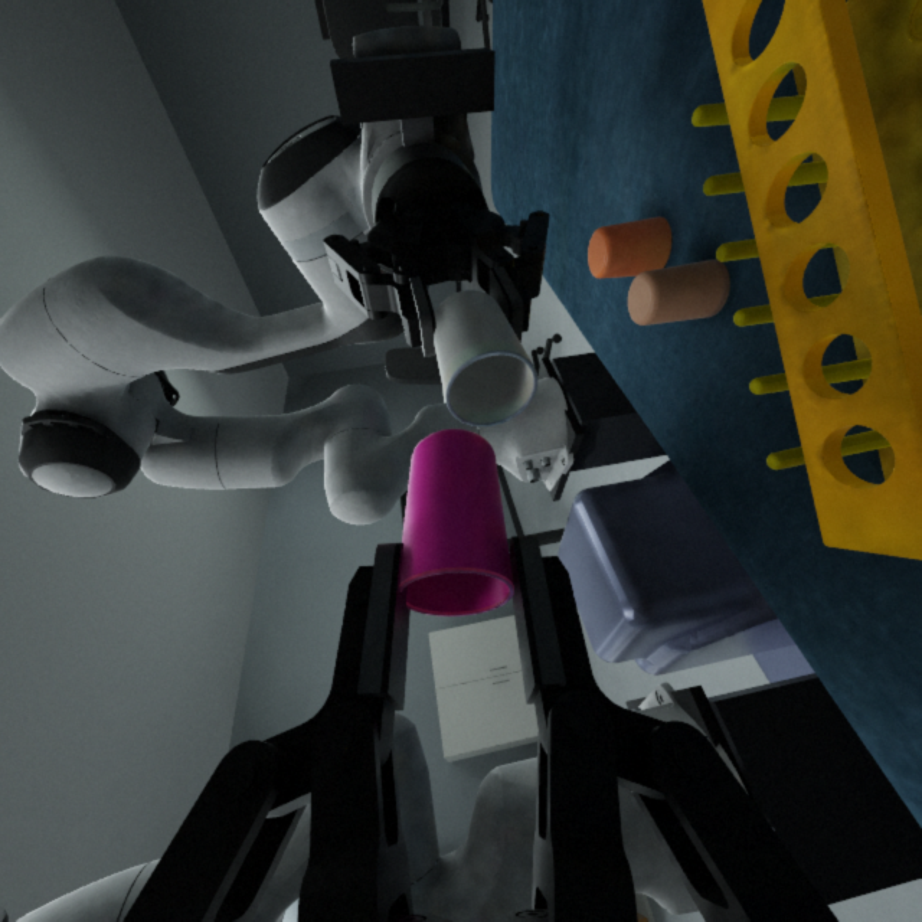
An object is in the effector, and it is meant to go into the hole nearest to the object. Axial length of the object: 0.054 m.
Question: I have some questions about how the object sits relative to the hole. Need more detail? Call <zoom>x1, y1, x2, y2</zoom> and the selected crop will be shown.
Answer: <zoom>210, 280, 610, 680</zoom>
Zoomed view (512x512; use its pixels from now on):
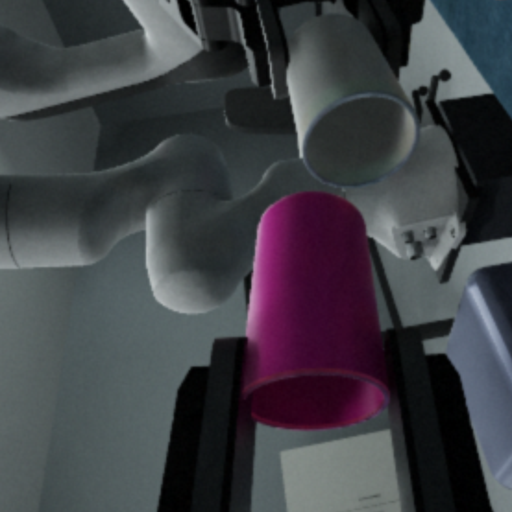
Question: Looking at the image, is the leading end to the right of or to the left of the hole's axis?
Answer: left
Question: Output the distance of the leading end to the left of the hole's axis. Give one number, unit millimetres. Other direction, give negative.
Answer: 20
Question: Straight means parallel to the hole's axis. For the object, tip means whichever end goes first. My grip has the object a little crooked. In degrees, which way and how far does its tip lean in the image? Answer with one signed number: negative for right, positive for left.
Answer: -9°
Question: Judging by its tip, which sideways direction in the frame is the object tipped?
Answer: Right
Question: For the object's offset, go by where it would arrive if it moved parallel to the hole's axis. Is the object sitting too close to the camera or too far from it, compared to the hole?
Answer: Too far
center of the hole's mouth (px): (361, 144)
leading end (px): (311, 221)
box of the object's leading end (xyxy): [263, 187, 360, 250]
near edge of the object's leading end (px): (299, 188)
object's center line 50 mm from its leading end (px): (317, 392)
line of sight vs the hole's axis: 42°
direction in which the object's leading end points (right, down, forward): [-0.04, -0.77, 0.64]
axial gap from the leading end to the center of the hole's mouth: 19 mm
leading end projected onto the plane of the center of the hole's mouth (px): (301, 176)
